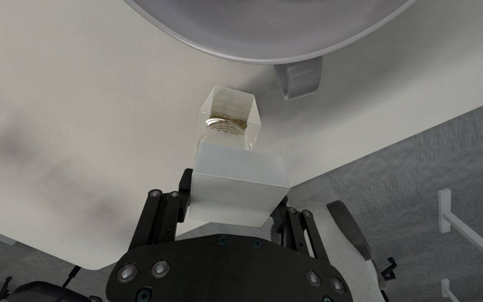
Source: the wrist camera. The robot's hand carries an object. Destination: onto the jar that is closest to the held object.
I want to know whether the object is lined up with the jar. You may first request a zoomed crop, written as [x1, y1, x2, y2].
[160, 90, 310, 240]
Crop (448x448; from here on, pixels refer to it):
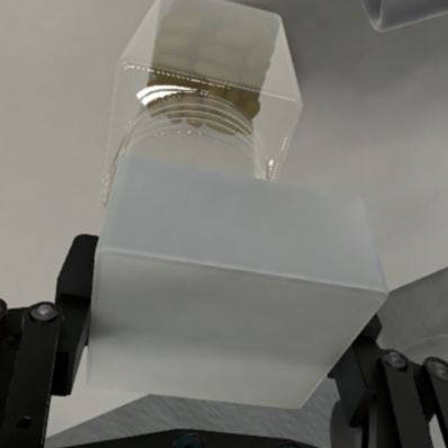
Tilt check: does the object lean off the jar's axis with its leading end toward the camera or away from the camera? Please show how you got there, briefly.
Leading end at (222, 254)
20 mm back along its center line: (220, 323)
If it were straight, that would be at (219, 313)
The difference has a component of 11.2 px away from the camera
At about 3.05 px/mm, that's 11.2 / 3.05 = 3.7 mm
Its rear end leans asin(3.7 / 20) = 11° that way, so its leading end points toward the camera
Final answer: toward
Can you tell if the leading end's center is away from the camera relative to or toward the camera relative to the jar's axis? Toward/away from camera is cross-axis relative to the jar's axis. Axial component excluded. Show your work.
Leading end at (222, 254), jar at (188, 201)
Gap along the axis ≈ 18.8 mm
Pushed straight on, it lands at (224, 211)
Its miss has a component of 7.0 px away from the camera
Scale that way ≈ 2.82 px/mm
Offset = 7.0 / 2.82 = 2.5 mm
Final answer: away
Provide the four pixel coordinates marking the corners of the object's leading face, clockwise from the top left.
(120, 152), (370, 198), (293, 325), (103, 300)
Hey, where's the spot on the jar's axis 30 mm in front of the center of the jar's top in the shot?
(176, 273)
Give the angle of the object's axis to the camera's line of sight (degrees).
52°
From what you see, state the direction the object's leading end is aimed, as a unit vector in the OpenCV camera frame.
[0.00, -0.69, 0.72]
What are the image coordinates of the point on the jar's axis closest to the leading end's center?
(181, 243)
